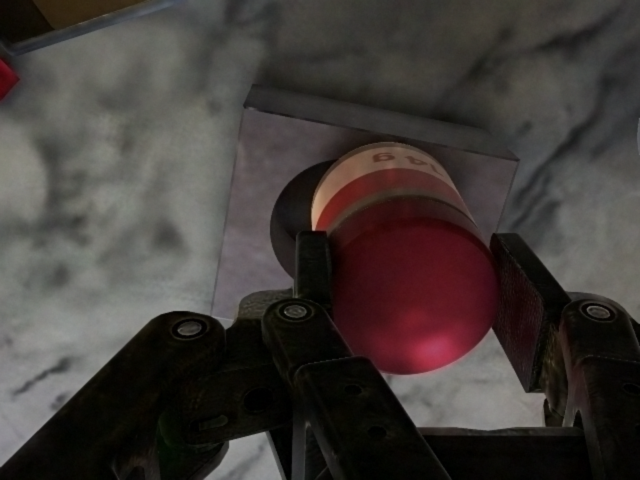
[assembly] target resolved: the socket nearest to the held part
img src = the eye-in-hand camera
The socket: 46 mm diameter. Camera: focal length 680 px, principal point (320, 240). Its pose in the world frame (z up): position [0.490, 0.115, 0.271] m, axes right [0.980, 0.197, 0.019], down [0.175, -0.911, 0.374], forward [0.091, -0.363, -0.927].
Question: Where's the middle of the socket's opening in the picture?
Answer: (343, 230)
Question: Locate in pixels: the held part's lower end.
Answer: (382, 208)
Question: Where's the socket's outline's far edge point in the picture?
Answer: (358, 294)
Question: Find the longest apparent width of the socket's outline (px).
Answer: 147 px
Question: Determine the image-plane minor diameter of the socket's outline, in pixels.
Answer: 136 px
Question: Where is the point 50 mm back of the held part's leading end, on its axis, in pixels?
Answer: (408, 296)
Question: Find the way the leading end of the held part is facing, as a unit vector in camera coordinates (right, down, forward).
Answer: [-0.04, -0.46, 0.89]
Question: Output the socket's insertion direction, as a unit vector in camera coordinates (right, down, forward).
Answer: [-0.02, -0.37, 0.93]
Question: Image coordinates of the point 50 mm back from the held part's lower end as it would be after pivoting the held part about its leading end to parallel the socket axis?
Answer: (405, 278)
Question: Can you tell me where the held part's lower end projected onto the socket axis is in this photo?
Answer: (343, 233)
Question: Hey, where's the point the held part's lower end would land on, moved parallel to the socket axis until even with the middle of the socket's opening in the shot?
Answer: (381, 204)
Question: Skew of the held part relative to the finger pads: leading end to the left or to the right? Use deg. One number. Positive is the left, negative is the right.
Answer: 0
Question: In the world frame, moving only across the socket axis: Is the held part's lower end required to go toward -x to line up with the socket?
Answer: yes
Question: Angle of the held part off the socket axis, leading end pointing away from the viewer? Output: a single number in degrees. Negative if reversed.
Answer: -6
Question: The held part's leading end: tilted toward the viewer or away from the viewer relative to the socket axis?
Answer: toward
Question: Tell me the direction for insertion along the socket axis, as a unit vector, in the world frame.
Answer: [0.00, 0.00, -1.00]
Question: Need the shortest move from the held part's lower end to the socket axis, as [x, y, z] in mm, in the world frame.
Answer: [-9.9, -10.5, 0.0]
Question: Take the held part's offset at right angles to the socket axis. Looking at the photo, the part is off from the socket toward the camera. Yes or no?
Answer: Yes
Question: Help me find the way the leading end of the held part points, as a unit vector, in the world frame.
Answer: [-0.04, 0.09, -0.99]
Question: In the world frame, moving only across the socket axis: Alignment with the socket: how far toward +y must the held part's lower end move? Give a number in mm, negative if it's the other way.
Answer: -10.5
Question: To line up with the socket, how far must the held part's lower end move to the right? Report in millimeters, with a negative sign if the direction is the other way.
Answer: -13.4
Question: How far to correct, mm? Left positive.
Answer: 13.4 mm
